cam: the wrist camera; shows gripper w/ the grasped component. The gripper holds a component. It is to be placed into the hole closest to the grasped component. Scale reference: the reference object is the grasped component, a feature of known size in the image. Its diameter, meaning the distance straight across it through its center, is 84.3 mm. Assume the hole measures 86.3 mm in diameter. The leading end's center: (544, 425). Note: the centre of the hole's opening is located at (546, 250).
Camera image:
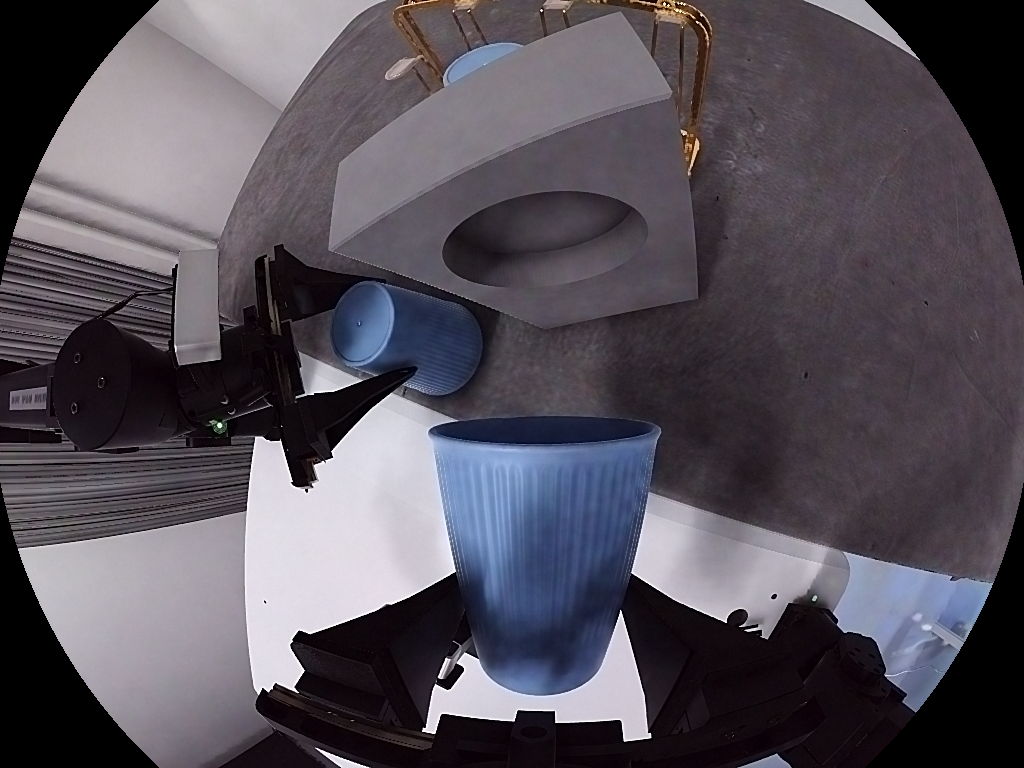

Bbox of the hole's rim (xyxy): [442, 191, 647, 287]
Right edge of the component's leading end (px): (656, 423)
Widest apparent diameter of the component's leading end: 233 px
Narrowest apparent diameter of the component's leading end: 30 px
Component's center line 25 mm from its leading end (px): (544, 491)
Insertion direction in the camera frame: [-0.10, -0.99, 0.10]
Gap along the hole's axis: 71.1 mm
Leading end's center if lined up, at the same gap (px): (569, 422)
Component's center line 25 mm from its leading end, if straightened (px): (551, 492)
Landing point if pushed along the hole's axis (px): (523, 247)

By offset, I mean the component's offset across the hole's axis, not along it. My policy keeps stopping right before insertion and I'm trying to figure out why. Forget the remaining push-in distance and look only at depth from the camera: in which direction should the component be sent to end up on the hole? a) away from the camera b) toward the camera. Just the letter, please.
a

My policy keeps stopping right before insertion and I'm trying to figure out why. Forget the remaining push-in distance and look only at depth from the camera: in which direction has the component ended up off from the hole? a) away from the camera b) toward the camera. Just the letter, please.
b

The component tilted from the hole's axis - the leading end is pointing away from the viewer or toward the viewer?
Toward

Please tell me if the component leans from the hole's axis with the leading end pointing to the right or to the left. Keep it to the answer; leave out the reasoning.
Right
